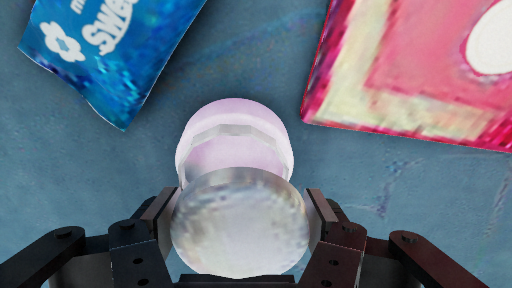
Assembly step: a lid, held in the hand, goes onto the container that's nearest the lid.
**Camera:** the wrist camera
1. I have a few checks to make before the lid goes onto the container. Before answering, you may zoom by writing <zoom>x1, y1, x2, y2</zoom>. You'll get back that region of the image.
<zoom>110, 48, 350, 288</zoom>
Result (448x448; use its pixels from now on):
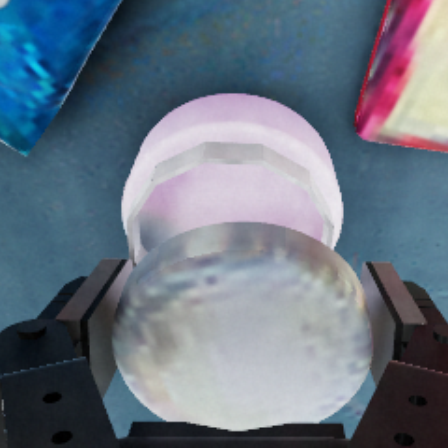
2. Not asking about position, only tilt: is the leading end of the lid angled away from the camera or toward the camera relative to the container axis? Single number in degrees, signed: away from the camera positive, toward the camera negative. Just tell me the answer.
2.5
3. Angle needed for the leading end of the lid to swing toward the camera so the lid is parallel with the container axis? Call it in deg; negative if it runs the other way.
2.5
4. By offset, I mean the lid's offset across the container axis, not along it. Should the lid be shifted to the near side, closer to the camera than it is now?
Yes
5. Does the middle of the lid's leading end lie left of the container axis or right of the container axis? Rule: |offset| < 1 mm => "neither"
Right
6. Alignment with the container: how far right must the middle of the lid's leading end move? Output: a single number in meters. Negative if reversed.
-0.0044
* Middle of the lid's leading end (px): (244, 323)
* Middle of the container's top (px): (230, 245)
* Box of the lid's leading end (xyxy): [119, 220, 368, 406]
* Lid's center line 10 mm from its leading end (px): (243, 355)
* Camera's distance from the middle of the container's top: 15.2 cm
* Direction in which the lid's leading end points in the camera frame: [-0.02, -0.50, 0.87]
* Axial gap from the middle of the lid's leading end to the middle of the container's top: 0.0186 m
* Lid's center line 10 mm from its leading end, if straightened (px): (243, 356)
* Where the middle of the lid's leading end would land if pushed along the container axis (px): (245, 271)
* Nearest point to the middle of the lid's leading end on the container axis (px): (226, 296)
